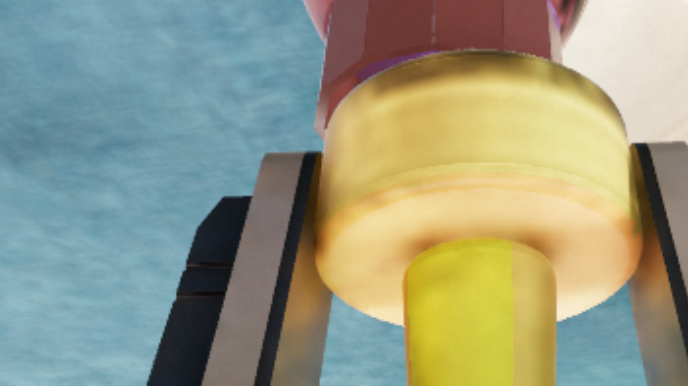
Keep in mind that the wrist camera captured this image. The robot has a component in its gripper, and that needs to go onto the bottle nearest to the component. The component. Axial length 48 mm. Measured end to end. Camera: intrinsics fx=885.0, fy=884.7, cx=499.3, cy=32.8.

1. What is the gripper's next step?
Shift the component 4.9 mm left. Then guide it straight on.

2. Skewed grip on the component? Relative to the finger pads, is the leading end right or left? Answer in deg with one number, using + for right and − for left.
0
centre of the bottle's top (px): [441, 125]
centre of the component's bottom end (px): [476, 140]
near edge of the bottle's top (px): [439, 44]
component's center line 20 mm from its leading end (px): [479, 274]
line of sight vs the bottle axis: 55°
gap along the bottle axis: 2.6 mm
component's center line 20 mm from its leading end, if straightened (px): [478, 276]
